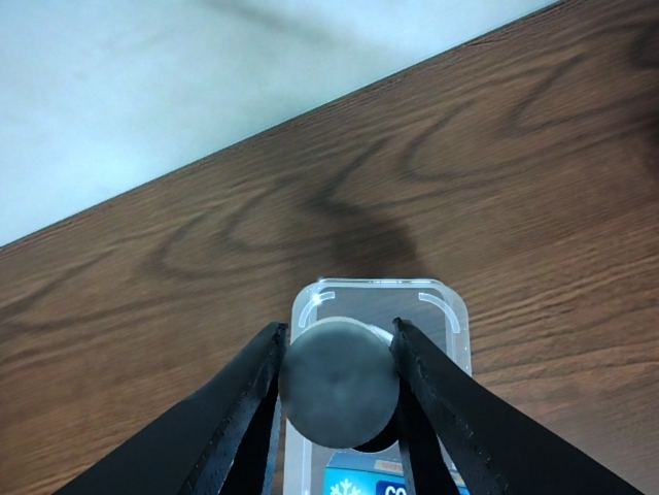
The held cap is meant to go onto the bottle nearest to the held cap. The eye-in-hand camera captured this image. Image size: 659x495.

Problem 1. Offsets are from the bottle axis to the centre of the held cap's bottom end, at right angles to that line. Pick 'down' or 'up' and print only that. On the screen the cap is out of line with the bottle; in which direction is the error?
up
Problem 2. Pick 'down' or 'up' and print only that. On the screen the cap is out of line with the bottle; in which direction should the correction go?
down
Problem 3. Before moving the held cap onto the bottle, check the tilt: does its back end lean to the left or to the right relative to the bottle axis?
Right
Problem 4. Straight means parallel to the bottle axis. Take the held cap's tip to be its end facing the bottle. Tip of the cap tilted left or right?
Left
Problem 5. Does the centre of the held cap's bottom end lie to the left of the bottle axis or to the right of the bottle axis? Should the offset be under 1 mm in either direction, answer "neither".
Left
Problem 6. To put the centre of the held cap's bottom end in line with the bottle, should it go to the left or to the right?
Right
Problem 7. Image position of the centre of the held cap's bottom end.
(338, 370)
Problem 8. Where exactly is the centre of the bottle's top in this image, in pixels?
(365, 408)
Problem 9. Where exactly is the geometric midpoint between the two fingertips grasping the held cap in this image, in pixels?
(337, 336)
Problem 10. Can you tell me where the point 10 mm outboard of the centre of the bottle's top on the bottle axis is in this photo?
(363, 420)
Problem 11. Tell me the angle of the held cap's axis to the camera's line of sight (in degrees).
12
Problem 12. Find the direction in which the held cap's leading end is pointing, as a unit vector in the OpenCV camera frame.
[0.03, 0.15, 0.99]
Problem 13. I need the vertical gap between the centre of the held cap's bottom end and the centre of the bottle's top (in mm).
7.0
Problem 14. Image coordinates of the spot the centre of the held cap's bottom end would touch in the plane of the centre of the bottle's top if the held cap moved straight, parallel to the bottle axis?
(341, 366)
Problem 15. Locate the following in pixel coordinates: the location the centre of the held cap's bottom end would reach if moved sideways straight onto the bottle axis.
(364, 416)
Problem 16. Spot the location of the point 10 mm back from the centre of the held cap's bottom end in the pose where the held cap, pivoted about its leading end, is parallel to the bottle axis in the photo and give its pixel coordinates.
(332, 377)
